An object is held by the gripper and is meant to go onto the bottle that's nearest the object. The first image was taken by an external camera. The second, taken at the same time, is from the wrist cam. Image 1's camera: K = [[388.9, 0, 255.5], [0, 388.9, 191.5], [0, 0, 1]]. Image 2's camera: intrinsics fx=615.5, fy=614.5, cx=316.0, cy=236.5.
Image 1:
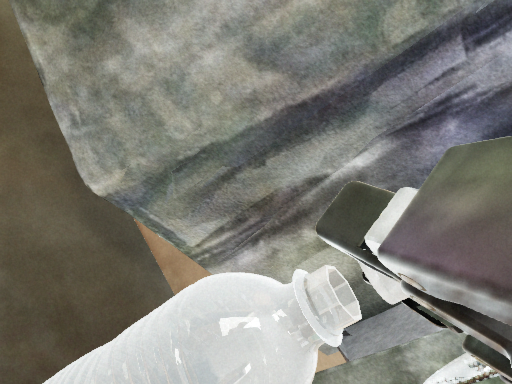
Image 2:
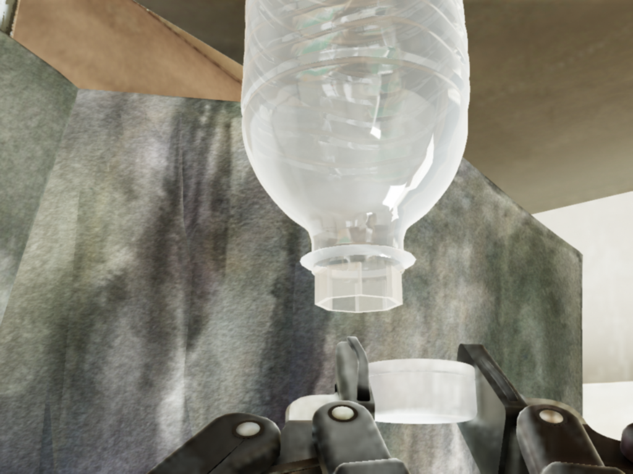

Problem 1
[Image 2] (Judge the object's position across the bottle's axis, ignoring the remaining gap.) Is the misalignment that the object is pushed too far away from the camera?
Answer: No
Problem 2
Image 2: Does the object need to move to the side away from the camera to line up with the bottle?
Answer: Yes
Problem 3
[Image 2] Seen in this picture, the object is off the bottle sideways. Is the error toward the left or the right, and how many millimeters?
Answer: Toward the right, 14.1 mm
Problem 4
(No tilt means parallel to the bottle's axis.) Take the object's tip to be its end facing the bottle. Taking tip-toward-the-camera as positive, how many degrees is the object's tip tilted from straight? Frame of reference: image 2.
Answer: -3.2 degrees
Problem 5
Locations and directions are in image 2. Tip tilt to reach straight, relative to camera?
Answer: 3.2° toward the camera.
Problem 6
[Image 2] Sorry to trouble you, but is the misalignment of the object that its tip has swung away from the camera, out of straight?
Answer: Yes
